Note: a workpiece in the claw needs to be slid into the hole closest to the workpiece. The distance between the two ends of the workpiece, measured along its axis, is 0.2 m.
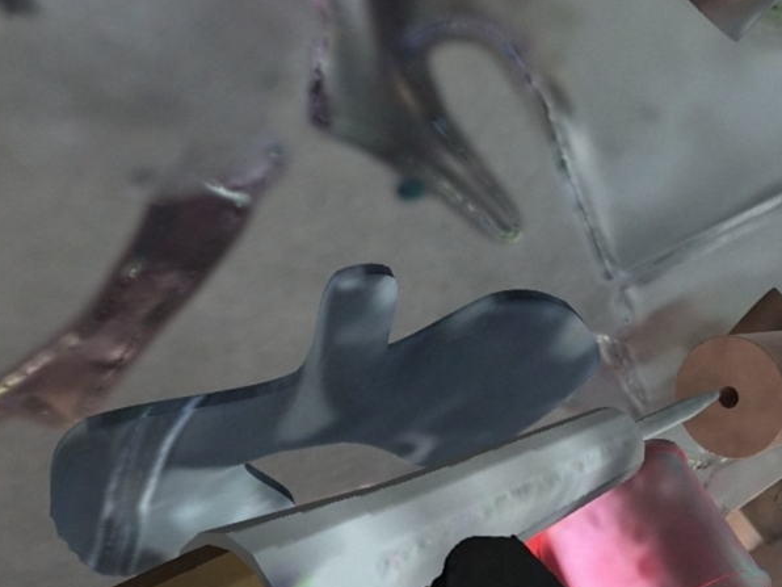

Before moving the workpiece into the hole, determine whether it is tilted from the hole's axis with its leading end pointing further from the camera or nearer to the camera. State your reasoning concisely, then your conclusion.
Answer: Leading end at [715, 394]
50 mm back along its center line: [649, 426]
If it were straight, that would be at [634, 412]
The difference has a component of 10.4 px nearer to the camera
At about 3.02 px/mm, that's 10.4 / 3.02 = 3.4 mm
Its tail end leans asin(3.4 / 50) = 4° that way, so its leading end points further from the camera
Final answer: further
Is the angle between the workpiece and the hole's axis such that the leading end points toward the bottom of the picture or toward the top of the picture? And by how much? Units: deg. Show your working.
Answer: Leading end at [715, 394]
50 mm back along its center line: [649, 426]
If it were straight, that would be at [634, 412]
The difference has a component of 16.8 px toward the bottom of the picture
At about 3.64 px/mm, that's 16.8 / 3.64 = 4.6 mm
Its tail end leans asin(4.6 / 50) = 5° that way, so its leading end points toward the top of the picture
Final answer: 5° up
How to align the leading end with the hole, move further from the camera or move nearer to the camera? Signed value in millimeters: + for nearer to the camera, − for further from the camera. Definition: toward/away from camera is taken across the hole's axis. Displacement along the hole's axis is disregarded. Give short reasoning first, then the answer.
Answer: Leading end at [715, 394], hole at [728, 397]
Gap along the axis ≈ 1.9 mm
Pushed straight in, it lands at [718, 394]
Its miss has a component of 9.1 px further from the camera
Scale that way ≈ 2.72 px/mm
Offset = 9.1 / 2.72 = 3.3 mm
Final answer: 3.3
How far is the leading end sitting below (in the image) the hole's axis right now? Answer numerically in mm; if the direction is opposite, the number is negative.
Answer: -1.8
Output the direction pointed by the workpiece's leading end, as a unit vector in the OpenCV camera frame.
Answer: [0.53, -0.07, 0.85]
